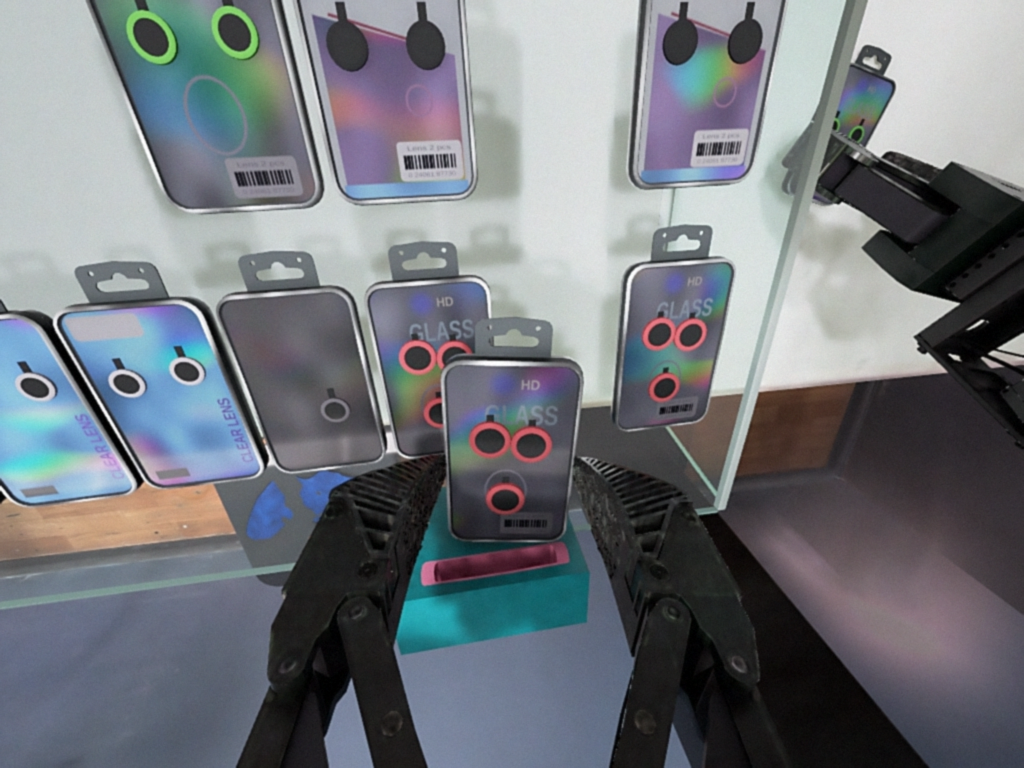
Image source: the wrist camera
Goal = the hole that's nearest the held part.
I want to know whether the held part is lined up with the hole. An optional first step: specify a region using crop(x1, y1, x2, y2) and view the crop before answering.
crop(280, 280, 660, 660)
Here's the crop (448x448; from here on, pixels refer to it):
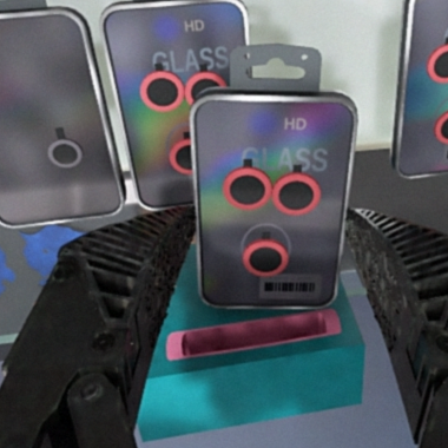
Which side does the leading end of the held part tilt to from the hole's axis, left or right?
Left
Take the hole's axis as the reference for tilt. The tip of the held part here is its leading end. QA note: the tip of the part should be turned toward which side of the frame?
Right
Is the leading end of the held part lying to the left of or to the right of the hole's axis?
Right
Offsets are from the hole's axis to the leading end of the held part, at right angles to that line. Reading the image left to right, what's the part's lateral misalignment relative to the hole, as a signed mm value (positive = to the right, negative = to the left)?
+6.2 mm
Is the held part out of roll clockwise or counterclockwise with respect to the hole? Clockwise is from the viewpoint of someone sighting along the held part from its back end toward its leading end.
Clockwise
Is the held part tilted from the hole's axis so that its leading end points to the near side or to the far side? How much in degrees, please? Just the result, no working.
Near side, 1 deg
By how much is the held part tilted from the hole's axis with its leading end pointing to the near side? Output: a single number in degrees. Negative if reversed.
1
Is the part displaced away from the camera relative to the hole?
Yes
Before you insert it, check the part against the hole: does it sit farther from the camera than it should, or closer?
Farther
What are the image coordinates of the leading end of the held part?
x=267, y=302
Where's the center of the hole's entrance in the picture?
x=254, y=333
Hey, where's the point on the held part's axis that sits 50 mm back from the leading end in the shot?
x=271, y=200
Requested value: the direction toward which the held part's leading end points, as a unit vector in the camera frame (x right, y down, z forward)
[-0.03, 0.90, 0.43]
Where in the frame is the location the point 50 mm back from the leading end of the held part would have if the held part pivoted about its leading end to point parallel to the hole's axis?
x=260, y=202
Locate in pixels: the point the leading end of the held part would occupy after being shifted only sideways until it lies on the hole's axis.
x=253, y=324
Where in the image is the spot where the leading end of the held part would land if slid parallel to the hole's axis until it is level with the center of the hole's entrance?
x=268, y=311
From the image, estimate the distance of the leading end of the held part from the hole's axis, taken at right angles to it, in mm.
11.8 mm
